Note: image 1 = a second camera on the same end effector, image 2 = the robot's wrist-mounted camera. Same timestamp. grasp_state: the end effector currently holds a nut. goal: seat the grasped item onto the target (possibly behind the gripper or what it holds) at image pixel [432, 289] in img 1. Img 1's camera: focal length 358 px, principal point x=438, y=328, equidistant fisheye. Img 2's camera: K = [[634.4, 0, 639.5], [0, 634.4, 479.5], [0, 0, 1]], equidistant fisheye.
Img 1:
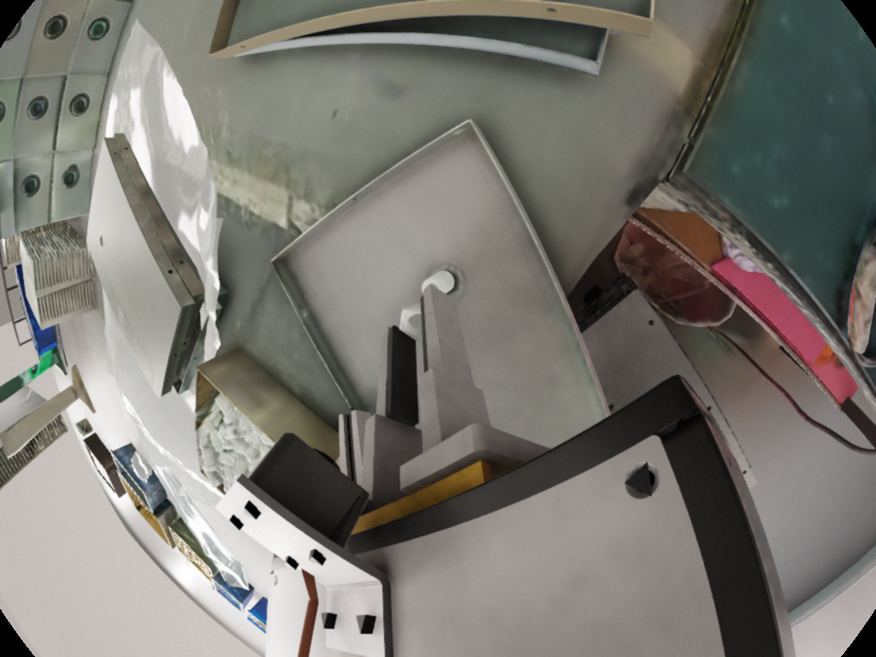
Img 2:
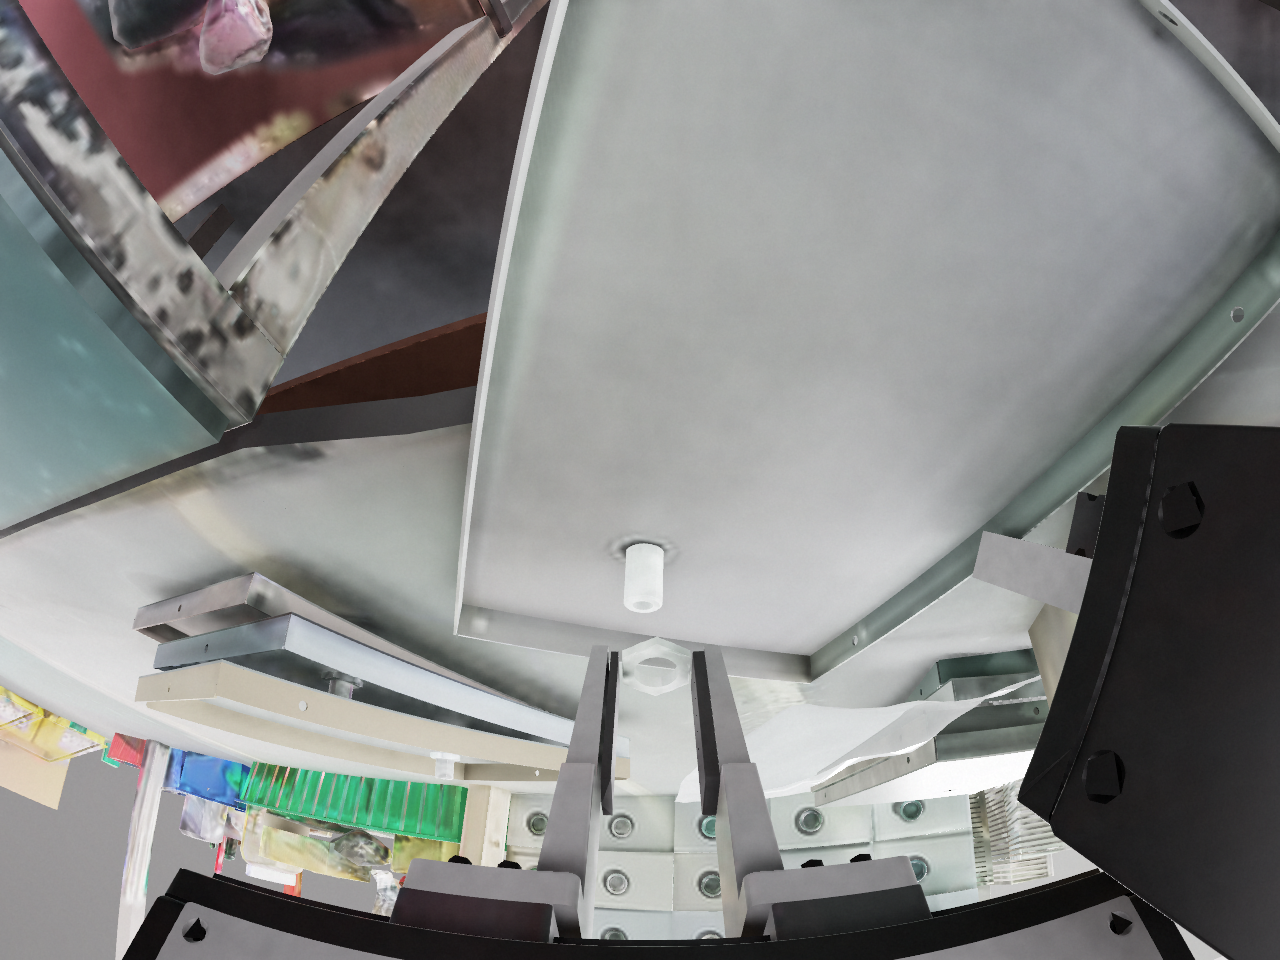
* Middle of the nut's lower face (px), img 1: x=421, y=319
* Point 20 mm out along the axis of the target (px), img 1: x=415, y=300
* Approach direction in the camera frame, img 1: [0.34, -0.33, 0.88]
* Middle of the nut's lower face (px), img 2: x=655, y=662
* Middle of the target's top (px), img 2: x=642, y=605
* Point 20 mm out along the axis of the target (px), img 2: x=640, y=672
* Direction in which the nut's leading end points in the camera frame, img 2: [0.00, -0.50, 0.87]
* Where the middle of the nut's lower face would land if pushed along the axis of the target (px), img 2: x=657, y=594
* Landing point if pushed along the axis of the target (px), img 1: x=437, y=306

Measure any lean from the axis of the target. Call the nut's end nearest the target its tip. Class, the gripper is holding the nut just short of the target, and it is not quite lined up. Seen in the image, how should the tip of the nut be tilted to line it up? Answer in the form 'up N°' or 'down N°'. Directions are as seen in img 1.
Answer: down 18.1°

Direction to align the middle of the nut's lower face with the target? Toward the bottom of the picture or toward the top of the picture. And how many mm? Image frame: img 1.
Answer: Up, 8 mm

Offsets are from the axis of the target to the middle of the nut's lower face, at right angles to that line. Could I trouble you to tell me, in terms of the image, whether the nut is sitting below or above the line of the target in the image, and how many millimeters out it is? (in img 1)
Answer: Below, 8 mm
